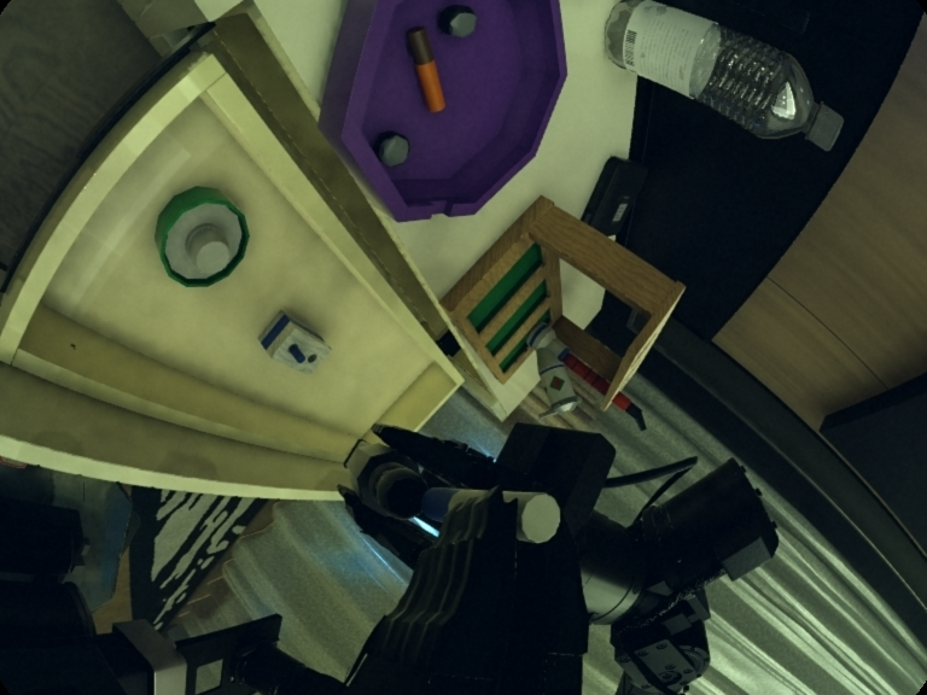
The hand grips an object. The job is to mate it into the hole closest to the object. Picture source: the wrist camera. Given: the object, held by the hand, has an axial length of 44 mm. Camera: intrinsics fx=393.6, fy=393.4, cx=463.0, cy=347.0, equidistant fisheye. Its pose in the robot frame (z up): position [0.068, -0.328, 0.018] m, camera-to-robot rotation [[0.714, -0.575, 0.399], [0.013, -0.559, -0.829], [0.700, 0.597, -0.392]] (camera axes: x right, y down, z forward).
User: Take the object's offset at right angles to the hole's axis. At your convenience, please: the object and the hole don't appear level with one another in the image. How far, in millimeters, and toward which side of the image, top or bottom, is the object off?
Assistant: Toward the bottom, 1.7 mm
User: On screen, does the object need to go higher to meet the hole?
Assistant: Yes
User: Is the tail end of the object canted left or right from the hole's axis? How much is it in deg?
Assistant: 6° right
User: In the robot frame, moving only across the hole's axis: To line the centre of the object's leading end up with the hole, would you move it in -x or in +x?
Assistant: -x
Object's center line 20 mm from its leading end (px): (472, 509)
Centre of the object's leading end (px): (434, 503)
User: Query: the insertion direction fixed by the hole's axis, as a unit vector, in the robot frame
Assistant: [0.00, -0.84, -0.54]
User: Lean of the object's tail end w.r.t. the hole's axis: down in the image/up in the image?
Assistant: Up
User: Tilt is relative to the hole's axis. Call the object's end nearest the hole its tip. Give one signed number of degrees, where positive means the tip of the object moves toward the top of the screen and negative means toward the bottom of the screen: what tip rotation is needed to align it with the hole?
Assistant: 8
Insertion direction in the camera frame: [-0.39, 0.15, 0.91]
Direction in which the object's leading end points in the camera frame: [-0.48, 0.28, 0.83]
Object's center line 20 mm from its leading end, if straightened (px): (464, 522)
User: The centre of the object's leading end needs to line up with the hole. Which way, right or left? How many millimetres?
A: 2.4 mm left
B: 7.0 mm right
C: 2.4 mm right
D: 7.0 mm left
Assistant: D
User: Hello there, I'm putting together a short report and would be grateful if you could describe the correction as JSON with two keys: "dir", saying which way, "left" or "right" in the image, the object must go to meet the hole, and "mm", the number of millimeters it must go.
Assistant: {"dir": "left", "mm": 7.0}
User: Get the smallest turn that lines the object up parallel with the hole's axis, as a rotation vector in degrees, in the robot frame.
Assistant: [2, -5, 8]
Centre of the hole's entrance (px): (406, 496)
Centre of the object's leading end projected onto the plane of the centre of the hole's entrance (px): (431, 501)
